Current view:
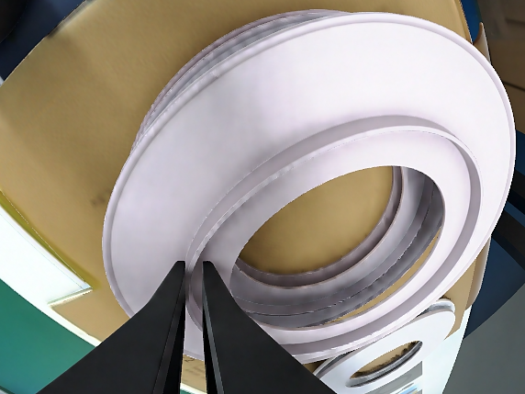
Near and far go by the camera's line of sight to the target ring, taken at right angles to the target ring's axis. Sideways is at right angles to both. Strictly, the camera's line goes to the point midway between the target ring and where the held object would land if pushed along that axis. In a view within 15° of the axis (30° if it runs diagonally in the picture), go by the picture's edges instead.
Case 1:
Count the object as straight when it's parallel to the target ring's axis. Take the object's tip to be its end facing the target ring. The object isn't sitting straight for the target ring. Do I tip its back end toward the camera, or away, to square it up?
Toward
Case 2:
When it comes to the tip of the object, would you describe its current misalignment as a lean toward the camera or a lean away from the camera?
Toward
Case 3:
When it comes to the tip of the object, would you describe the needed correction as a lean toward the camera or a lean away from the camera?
Away
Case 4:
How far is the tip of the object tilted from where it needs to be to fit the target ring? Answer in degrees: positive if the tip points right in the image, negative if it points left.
+5°
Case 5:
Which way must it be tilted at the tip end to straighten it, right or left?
left
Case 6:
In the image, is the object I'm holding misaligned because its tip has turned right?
Yes
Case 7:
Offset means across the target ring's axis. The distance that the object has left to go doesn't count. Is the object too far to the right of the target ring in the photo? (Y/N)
N
